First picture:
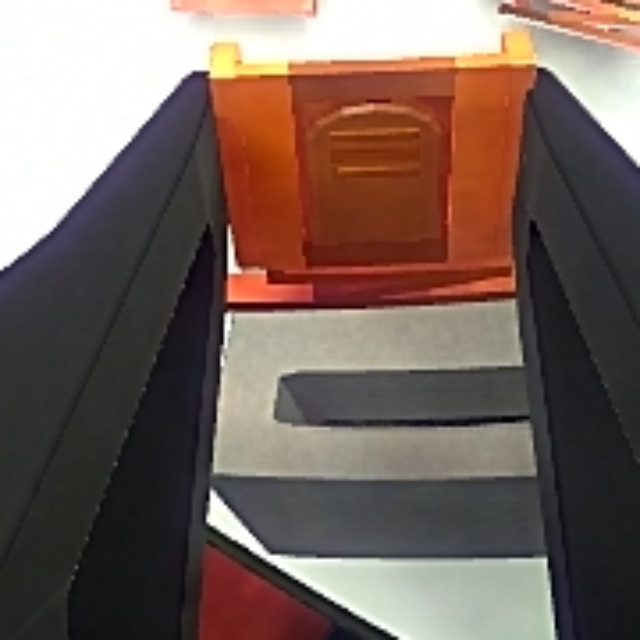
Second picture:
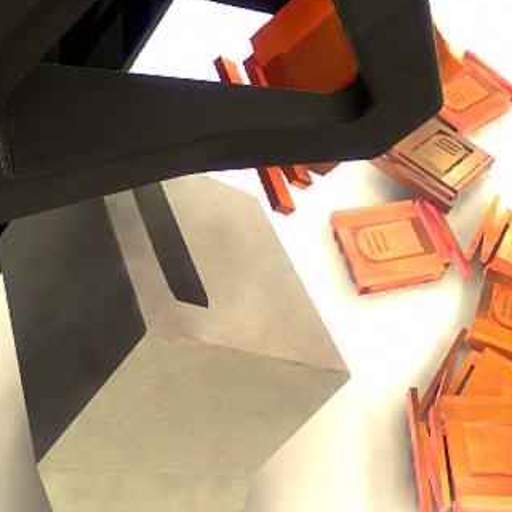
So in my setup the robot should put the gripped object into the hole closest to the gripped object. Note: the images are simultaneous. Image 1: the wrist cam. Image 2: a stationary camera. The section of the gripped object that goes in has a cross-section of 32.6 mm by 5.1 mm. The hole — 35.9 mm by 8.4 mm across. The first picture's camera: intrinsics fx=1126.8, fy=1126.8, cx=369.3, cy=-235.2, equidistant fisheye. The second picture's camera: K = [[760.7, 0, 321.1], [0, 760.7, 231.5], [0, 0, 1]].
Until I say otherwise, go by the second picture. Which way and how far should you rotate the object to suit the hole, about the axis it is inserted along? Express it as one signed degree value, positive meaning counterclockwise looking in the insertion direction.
-8°
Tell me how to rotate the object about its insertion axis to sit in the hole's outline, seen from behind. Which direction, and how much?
Clockwise, 8 degrees
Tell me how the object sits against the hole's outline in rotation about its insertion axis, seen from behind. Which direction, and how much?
Counterclockwise, 8 degrees
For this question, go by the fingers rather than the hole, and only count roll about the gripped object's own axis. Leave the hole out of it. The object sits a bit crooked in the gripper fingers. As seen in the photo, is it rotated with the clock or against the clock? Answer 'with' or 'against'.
against
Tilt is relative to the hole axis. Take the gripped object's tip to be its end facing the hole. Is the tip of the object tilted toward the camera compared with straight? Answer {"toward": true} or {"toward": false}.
{"toward": false}
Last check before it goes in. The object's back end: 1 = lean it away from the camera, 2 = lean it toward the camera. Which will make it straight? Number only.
1
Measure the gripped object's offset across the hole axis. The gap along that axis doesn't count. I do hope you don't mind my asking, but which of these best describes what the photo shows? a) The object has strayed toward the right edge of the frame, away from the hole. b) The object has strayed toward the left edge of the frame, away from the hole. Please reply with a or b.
a
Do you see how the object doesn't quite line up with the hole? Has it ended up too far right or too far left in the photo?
It's ended up too far right.
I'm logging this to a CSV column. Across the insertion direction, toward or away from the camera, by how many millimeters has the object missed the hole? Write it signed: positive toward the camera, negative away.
-1.1
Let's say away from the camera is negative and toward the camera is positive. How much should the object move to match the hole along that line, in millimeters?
+1.1 mm
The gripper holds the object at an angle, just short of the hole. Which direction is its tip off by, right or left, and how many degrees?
Left, 10 degrees
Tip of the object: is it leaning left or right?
Left.
